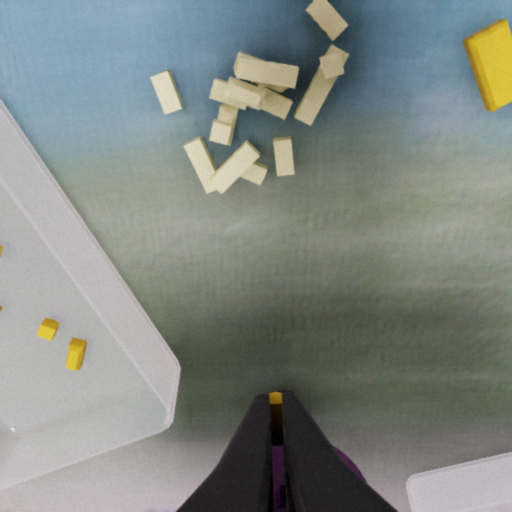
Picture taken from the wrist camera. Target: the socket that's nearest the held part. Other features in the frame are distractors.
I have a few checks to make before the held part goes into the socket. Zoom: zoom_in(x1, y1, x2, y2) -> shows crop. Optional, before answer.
zoom_in(200, 332, 380, 512)
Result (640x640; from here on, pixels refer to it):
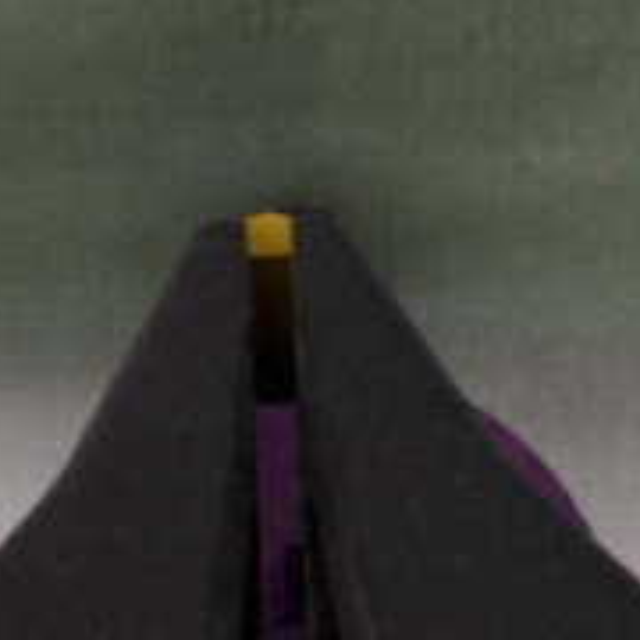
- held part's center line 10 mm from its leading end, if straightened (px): (268, 258)
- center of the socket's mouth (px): (311, 584)
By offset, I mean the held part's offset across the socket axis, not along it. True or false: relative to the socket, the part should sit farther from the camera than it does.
False
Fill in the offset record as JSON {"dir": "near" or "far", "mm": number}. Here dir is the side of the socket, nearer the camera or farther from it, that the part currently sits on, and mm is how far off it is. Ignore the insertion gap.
{"dir": "far", "mm": 5.1}
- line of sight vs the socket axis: 37°
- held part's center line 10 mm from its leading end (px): (269, 255)
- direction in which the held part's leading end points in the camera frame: [0.05, 0.90, 0.42]
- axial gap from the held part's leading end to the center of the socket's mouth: 13.1 mm
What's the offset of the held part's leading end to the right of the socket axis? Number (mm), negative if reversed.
-1.9
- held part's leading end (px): (274, 376)
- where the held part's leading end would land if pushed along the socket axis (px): (280, 518)
